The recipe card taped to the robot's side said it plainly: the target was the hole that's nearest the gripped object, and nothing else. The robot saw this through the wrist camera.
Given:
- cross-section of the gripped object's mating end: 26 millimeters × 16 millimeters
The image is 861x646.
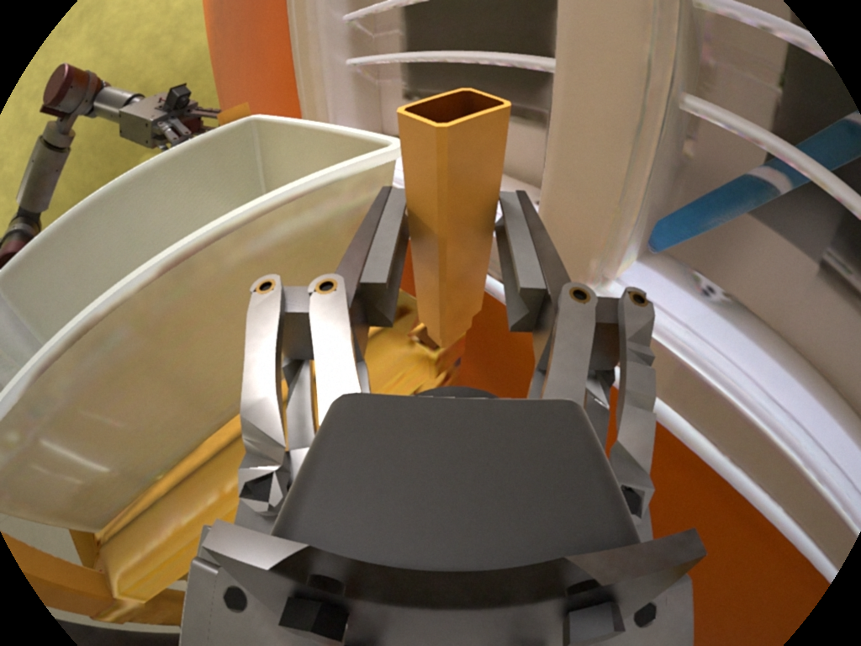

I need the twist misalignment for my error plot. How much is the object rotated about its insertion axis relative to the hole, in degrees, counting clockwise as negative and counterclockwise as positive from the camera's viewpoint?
-5°
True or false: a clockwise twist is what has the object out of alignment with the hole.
True
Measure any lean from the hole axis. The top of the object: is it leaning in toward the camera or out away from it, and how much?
In toward the camera, 13 degrees
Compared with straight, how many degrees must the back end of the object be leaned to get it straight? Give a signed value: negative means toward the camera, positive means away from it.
+13°
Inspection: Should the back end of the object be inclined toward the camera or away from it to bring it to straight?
The back end should be inclined 13° away from the camera.
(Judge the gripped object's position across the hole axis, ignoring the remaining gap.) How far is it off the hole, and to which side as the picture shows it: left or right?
8.6 mm to the right
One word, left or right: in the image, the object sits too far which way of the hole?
right
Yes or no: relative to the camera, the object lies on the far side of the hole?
No
